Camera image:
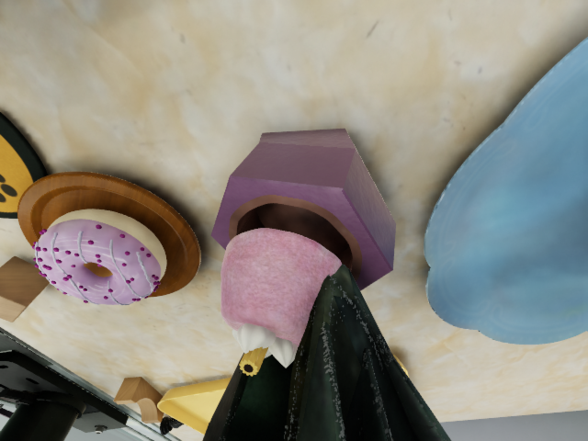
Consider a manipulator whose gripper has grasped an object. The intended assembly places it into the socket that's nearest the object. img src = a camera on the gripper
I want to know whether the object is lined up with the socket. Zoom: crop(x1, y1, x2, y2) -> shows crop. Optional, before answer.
crop(110, 111, 440, 441)
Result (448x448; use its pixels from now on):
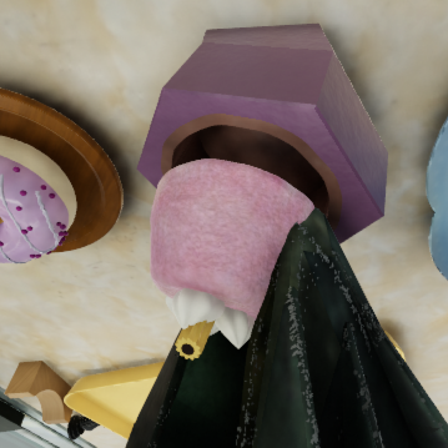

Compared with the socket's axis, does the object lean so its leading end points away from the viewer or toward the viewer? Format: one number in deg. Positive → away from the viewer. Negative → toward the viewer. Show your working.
If it were straight, the object would be seen about 55° from end-on
It's seen about 64° from end-on
Its tail end leans 64 - 55 = 9° away from the viewer, so its leading end points toward the viewer
=> -9

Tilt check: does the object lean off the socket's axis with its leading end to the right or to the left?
left

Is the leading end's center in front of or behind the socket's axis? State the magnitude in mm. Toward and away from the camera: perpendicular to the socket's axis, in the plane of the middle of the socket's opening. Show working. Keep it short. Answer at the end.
Leading end at (240, 204), socket at (246, 191)
Gap along the axis ≈ 8.7 mm
Pushed straight in, it lands at (248, 185)
Its miss has a component of 5.4 px toward the viewer
Scale that way ≈ 1.69 px/mm
Offset = 5.4 / 1.69 = 3.2 mm
=> in front, 3.2 mm

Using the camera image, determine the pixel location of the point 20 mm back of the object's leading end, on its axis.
(223, 260)

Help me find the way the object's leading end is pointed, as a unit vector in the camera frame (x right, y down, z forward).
[0.23, -0.78, 0.57]

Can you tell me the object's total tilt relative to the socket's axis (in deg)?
11°
